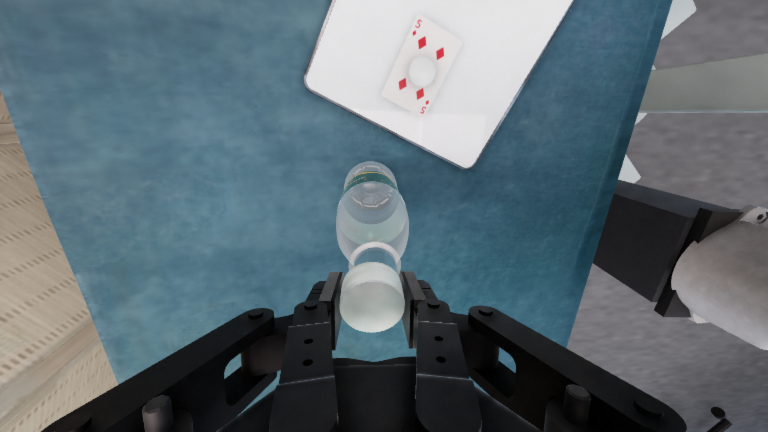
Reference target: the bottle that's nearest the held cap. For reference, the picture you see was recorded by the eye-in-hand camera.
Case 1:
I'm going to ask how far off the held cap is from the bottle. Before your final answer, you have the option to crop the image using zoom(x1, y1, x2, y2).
zoom(320, 240, 420, 340)
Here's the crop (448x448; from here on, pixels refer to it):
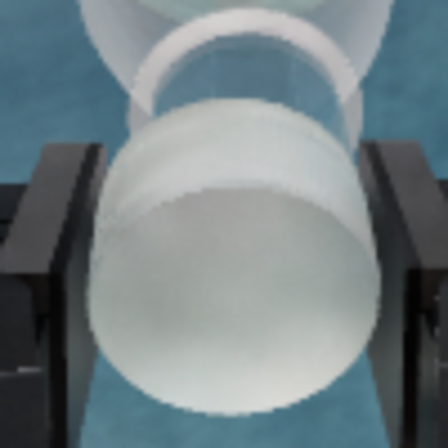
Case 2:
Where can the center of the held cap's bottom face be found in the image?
(231, 208)
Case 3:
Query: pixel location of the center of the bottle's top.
(249, 188)
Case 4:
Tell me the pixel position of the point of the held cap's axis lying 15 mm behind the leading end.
(234, 296)
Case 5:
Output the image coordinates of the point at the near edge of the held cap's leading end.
(227, 96)
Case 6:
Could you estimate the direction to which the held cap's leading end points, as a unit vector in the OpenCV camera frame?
[-0.06, -0.40, 0.91]
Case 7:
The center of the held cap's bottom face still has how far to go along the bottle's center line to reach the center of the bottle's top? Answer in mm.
4.5 mm
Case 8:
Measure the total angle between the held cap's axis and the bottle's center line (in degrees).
4°
